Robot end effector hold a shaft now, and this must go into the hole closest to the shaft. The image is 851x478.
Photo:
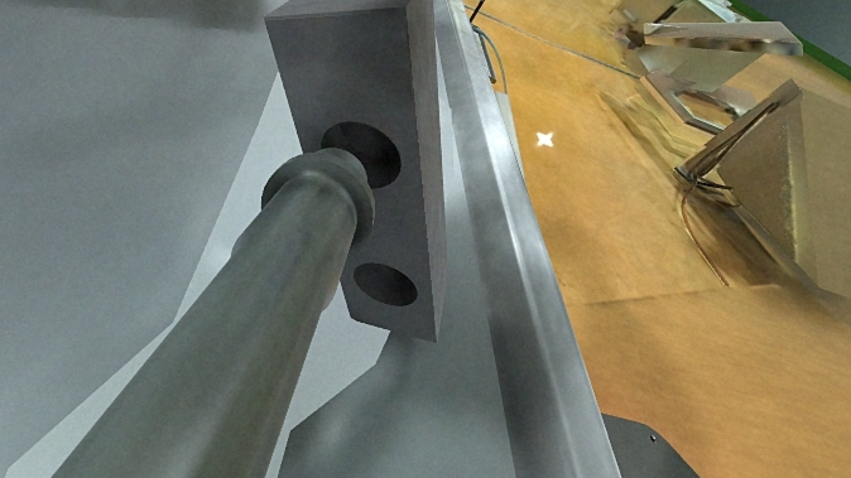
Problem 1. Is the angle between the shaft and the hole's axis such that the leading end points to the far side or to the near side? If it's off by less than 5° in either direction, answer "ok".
far side
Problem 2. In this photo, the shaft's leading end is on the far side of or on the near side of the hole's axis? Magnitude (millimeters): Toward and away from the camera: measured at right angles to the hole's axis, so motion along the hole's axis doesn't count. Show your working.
Leading end at [334, 178], hole at [359, 156]
Gap along the axis ≈ 20.3 mm
Pushed straight in, it lands at [355, 141]
Its miss has a component of 12.0 px to the near side
Scale that way ≈ 2.03 px/mm
Offset = 12.0 / 2.03 = 5.9 mm
Final answer: 5.9 mm to the near side
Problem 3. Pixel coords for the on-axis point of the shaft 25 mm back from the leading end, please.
[313, 217]
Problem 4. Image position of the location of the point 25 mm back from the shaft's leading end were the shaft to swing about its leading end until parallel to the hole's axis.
[299, 241]
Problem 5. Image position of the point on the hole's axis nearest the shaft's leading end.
[339, 195]
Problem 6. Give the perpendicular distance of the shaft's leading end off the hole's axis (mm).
7.1
